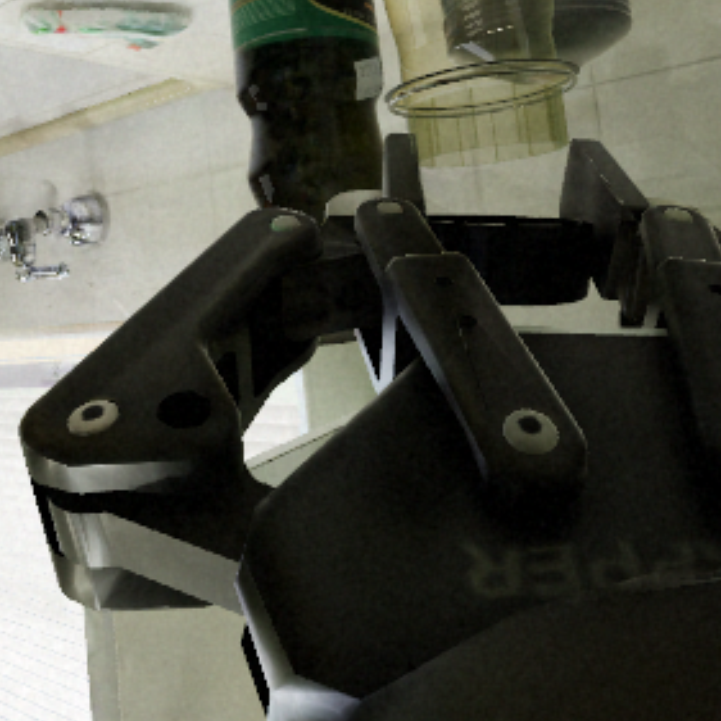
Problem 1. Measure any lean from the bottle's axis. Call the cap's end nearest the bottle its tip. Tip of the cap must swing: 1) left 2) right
1
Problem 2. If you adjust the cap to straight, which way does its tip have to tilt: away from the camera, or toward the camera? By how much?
Away from the camera, 5 degrees
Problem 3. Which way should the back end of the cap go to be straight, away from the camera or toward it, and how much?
Toward the camera, 5 degrees.
